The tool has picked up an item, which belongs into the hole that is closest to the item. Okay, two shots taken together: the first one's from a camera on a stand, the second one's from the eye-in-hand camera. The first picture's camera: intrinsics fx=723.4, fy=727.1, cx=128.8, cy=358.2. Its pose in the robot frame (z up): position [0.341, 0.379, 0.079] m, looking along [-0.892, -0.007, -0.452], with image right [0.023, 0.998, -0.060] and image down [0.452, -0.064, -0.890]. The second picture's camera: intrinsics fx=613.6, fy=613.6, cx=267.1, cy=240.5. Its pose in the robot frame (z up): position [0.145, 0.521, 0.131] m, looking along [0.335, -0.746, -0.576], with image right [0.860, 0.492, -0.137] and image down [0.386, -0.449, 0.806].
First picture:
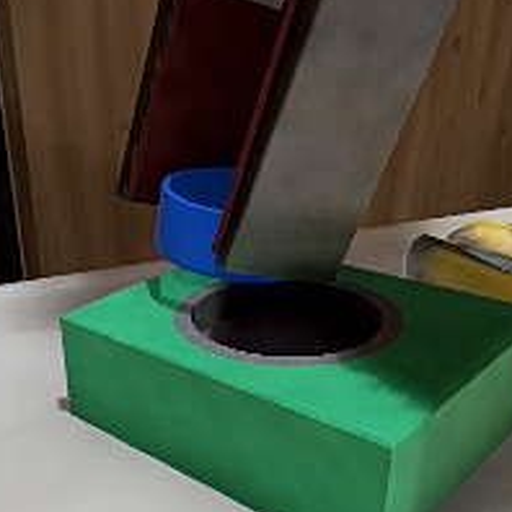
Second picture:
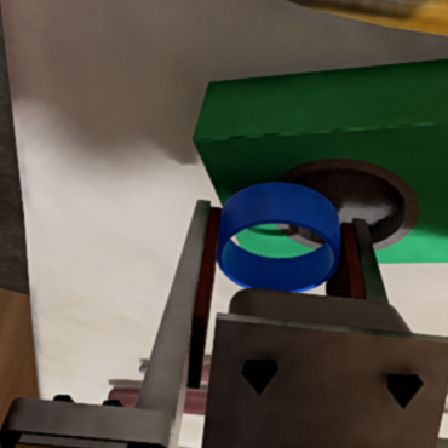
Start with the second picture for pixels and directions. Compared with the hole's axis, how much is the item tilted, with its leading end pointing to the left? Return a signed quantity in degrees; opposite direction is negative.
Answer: 6
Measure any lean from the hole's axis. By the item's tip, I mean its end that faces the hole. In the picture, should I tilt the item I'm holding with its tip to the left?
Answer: No
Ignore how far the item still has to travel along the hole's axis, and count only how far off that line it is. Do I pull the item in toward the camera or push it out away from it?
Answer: Push it out away from the camera, 1.2 mm.
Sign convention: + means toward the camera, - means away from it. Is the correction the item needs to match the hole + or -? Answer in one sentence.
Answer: The correction is -.
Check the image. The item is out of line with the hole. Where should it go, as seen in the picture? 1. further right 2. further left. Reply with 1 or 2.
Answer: 1
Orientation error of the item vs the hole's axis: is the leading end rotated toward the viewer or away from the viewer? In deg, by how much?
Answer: 4° away
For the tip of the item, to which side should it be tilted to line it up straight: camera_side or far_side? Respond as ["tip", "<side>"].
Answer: ["tip", "camera_side"]
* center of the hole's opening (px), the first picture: (284, 314)
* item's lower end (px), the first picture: (236, 248)
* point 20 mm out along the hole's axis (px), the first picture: (288, 209)
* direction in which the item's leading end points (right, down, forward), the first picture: [-0.05, 0.87, 0.50]
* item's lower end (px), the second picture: (278, 224)
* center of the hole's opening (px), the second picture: (341, 211)
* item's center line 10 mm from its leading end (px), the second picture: (277, 253)
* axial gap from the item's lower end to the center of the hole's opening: 8.2 mm
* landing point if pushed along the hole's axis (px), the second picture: (282, 201)
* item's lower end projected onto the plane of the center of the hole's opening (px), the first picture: (235, 287)
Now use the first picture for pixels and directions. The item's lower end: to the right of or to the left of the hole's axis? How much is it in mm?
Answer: 9.6 mm left
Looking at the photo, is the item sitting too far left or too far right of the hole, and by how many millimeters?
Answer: Too far left, 9.6 mm
